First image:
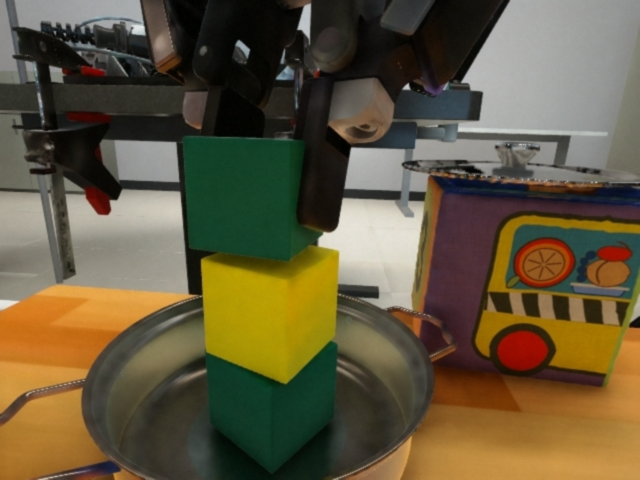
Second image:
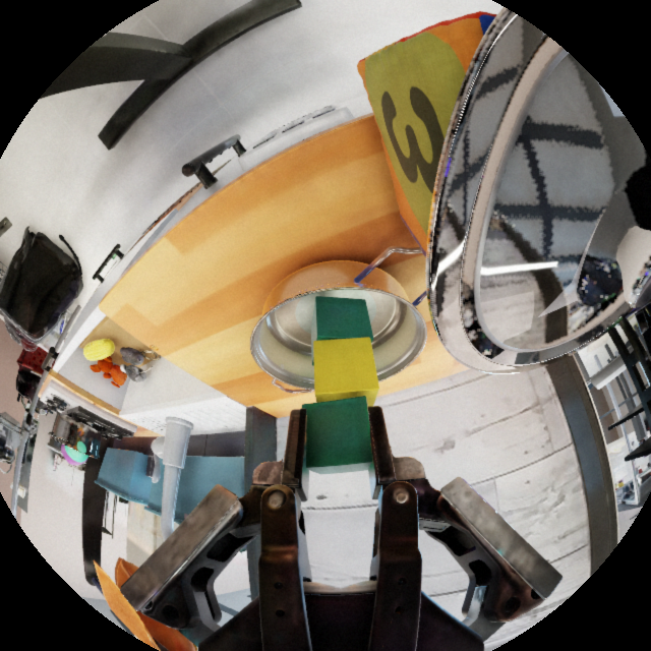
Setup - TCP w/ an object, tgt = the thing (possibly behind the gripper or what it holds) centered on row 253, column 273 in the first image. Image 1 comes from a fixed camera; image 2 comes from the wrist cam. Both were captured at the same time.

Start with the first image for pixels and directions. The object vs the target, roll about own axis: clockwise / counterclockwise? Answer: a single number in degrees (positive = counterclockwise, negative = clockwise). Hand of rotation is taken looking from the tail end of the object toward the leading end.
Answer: 11
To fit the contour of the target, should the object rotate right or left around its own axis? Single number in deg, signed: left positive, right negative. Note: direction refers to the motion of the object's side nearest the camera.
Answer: 11
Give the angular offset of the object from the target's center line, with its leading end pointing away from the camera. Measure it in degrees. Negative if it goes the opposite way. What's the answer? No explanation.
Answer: -1
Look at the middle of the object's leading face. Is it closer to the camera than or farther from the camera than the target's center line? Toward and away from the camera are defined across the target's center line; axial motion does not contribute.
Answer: Farther
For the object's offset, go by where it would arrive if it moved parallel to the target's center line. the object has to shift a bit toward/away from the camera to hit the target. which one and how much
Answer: toward, 2 mm
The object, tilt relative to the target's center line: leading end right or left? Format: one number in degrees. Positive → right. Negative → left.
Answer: 0
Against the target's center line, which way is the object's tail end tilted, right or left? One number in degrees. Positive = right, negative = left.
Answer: 0
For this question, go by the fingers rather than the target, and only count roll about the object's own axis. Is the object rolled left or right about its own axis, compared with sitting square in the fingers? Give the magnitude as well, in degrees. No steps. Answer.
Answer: 11 deg right
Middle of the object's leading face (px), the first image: [261, 241]
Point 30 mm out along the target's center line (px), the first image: [273, 147]
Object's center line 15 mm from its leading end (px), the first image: [261, 190]
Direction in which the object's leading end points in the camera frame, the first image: [-0.03, 0.96, 0.26]
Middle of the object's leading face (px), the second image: [339, 410]
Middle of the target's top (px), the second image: [346, 403]
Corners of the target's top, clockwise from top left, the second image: [314, 394], [380, 389], [372, 411], [318, 415]
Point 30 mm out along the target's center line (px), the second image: [351, 464]
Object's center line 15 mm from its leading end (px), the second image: [341, 440]
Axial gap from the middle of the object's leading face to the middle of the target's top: 0.3 cm
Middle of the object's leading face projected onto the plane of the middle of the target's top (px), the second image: [338, 404]
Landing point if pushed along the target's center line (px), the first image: [261, 251]
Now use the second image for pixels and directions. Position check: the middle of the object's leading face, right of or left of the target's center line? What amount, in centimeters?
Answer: 0.4 cm left
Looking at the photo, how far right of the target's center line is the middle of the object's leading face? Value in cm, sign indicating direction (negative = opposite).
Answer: -0.4
